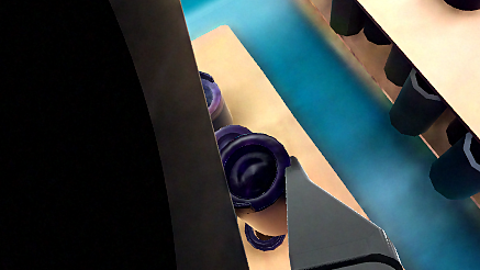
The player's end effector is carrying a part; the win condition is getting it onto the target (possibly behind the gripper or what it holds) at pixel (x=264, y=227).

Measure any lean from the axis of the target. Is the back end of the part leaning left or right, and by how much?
Left, 9°

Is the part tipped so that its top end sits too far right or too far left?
left

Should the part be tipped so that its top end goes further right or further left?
right

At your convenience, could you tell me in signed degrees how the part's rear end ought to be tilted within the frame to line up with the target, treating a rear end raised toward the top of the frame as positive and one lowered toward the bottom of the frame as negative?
-5°

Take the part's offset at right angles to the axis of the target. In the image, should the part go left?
Yes

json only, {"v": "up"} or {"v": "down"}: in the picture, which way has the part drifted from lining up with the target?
{"v": "up"}

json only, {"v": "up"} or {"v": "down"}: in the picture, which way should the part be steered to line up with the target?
{"v": "down"}

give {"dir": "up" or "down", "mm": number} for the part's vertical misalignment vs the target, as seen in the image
{"dir": "up", "mm": 5.4}
